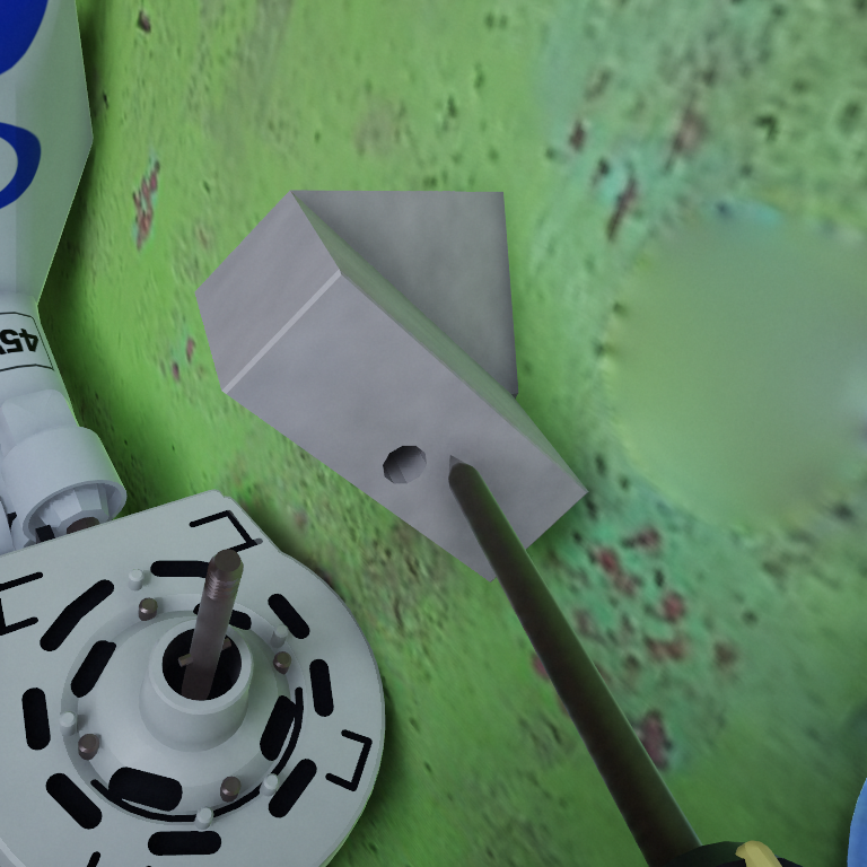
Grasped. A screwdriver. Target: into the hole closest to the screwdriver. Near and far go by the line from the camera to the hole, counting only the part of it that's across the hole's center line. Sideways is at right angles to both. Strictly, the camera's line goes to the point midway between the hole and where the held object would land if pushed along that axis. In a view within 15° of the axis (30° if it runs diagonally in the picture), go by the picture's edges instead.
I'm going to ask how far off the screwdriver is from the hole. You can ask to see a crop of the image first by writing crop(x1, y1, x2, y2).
crop(300, 350, 550, 600)
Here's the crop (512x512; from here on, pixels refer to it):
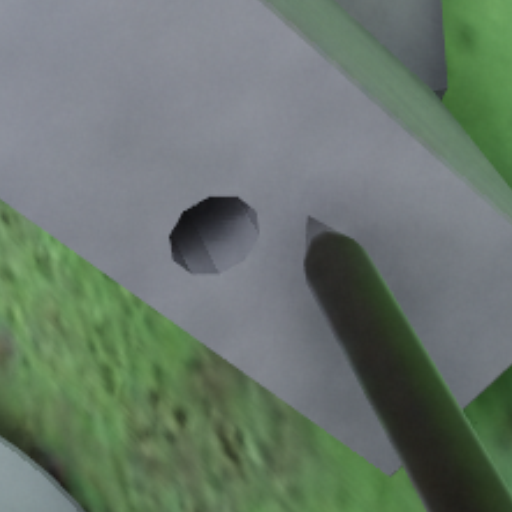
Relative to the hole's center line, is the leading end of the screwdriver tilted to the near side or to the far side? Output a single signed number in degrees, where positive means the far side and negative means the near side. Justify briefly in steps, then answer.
Leading end at (307, 215)
30 mm back along its center line: (404, 389)
If it were straight, that would be at (429, 413)
The difference has a component of 31.3 px to the near side
At about 9.14 px/mm, that's 31.3 / 9.14 = 3.4 mm
Its tail end leans asin(3.4 / 30) = 7° that way, so its leading end points to the far side
=> 7
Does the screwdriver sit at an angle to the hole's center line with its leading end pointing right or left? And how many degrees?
2° right
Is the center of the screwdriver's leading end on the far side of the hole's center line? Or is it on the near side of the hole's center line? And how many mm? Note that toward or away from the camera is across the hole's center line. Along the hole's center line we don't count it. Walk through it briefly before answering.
Leading end at (307, 215), hole at (214, 235)
Gap along the axis ≈ 4.7 mm
Pushed straight in, it lands at (291, 189)
Its miss has a component of 2.1 px to the near side
Scale that way ≈ 8.49 px/mm
Offset = 2.1 / 8.49 = 0.2 mm
=> 0.2 mm to the near side
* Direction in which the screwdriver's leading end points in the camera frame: [-0.24, -0.44, 0.87]
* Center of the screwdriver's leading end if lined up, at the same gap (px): (229, 262)
